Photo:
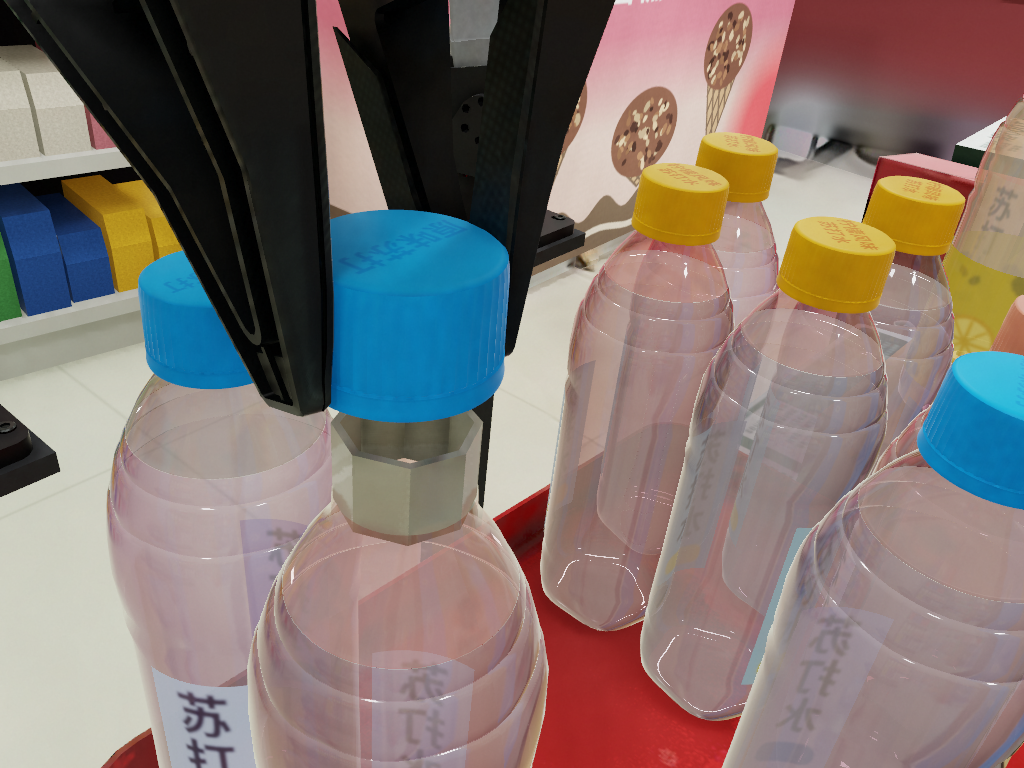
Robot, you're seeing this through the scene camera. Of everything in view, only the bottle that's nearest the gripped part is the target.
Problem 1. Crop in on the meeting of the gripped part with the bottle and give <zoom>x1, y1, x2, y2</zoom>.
<zoom>230, 220, 660, 650</zoom>
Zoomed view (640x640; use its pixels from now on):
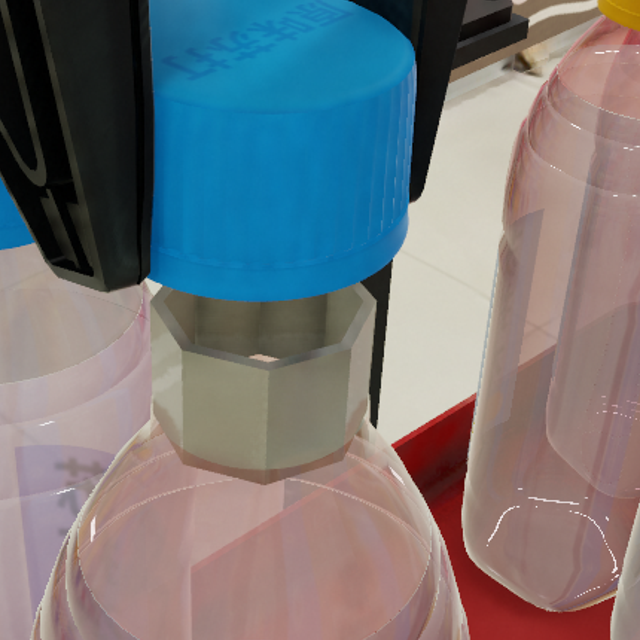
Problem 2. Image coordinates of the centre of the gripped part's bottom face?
(255, 214)
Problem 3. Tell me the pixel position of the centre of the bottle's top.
(264, 300)
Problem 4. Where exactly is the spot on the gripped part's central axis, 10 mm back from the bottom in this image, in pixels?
(257, 127)
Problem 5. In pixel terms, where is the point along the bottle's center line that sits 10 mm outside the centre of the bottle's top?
(267, 226)
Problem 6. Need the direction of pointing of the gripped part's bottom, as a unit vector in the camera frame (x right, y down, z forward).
[-0.09, 0.85, 0.52]
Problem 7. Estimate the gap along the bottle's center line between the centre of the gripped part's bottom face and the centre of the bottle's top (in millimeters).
16.0
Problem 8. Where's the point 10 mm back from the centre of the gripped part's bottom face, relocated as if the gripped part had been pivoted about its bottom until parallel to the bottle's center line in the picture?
(258, 127)
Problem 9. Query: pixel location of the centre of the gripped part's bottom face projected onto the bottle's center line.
(268, 178)
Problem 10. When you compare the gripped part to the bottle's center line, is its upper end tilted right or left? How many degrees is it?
0°
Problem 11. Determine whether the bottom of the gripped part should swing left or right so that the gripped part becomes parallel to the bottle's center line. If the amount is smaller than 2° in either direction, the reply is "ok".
ok
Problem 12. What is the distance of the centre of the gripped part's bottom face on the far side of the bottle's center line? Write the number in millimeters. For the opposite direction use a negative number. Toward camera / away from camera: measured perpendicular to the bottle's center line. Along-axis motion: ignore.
-7.6
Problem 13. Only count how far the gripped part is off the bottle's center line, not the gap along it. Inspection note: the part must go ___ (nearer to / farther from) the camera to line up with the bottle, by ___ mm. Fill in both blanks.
Farther from, 7.6 mm
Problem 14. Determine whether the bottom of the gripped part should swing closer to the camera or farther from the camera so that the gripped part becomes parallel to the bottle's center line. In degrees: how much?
0°
